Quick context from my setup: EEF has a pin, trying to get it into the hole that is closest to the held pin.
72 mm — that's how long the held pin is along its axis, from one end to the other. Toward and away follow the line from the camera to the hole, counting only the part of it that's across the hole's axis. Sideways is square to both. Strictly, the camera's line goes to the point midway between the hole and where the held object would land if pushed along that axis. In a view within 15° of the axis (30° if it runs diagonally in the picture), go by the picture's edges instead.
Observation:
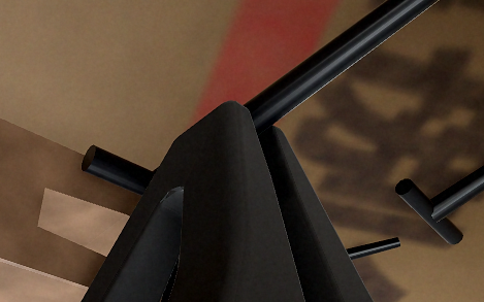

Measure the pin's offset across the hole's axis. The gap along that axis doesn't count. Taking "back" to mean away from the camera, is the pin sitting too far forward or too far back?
too far back
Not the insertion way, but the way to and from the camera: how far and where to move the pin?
8 mm closer to the camera
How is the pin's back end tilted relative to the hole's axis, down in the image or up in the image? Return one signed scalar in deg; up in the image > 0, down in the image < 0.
-0.3
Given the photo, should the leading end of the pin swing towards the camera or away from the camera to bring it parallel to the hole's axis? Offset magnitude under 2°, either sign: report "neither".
neither
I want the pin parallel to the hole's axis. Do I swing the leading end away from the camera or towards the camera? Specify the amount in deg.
Towards, 1.0°
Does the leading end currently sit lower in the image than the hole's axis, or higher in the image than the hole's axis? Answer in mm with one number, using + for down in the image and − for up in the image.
-3
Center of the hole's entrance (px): (123, 238)
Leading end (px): (150, 193)
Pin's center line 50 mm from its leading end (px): (379, 24)
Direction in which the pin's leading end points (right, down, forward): [-0.56, 0.39, 0.73]
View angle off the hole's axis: 39.8°
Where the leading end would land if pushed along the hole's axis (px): (139, 202)
